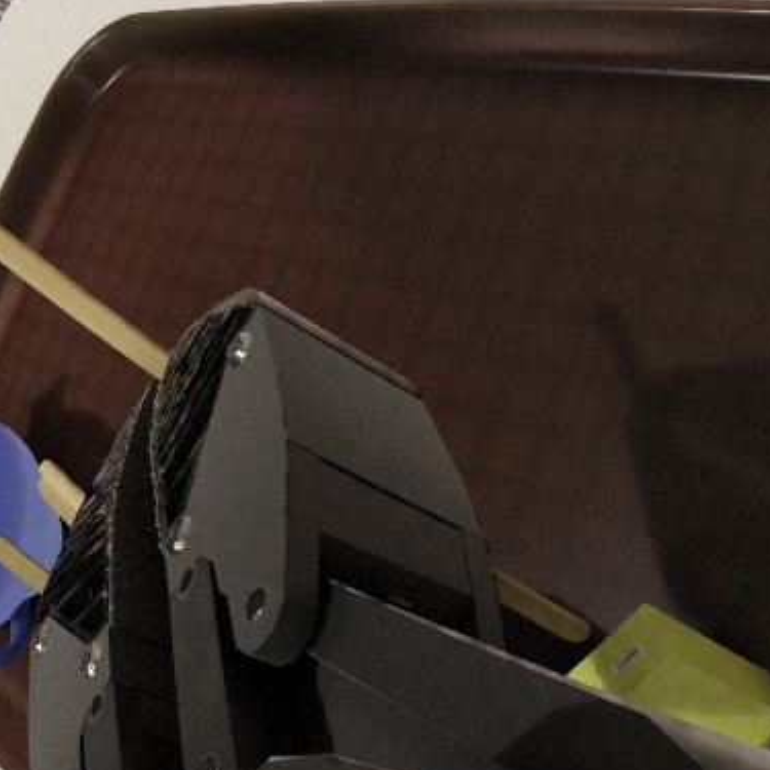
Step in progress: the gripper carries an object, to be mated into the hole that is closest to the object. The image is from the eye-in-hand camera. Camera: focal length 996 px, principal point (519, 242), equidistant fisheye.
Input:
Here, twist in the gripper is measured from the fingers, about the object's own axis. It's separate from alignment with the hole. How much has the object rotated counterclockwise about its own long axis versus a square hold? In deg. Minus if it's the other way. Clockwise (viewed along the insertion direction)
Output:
-24
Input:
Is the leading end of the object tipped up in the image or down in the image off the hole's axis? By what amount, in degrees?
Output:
down, 1 degree
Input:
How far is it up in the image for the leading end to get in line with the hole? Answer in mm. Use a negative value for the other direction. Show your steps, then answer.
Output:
Leading end at (585, 636), hole at (627, 659)
Gap along the axis ≈ 12.4 mm
Pushed straight in, it lands at (627, 658)
Its miss has a component of 0.3 px up in the image
Scale that way ≈ 4.86 px/mm
Offset = 0.3 / 4.86 = 0.1 mm
So: -0.1
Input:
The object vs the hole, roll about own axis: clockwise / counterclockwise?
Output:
clockwise
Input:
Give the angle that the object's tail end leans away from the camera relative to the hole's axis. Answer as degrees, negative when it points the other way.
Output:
10
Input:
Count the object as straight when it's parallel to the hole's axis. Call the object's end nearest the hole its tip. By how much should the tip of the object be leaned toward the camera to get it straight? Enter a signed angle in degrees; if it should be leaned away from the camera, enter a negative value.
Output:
-10°
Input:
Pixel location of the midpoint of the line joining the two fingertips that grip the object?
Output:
(191, 372)
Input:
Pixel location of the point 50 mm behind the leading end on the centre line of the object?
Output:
(374, 508)
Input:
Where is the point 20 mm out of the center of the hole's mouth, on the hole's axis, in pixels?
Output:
(558, 622)
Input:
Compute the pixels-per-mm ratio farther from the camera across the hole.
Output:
3.2
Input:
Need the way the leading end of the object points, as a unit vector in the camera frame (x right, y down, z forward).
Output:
[0.78, 0.59, 0.21]
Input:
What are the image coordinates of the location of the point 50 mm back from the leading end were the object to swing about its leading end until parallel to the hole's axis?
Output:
(385, 523)
